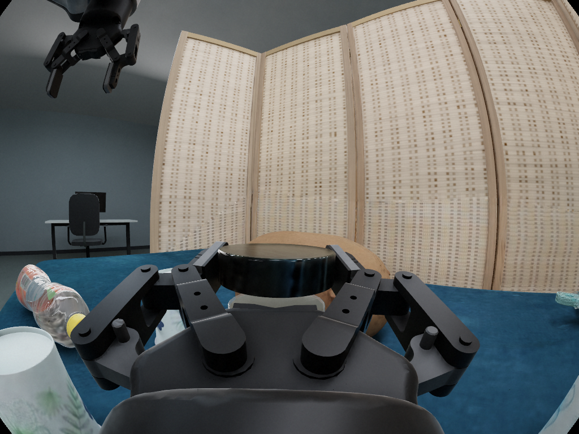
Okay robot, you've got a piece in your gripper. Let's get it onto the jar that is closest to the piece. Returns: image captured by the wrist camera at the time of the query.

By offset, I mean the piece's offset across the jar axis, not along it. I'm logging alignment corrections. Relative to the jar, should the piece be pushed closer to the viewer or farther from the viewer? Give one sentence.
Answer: It should be pushed farther from the viewer.
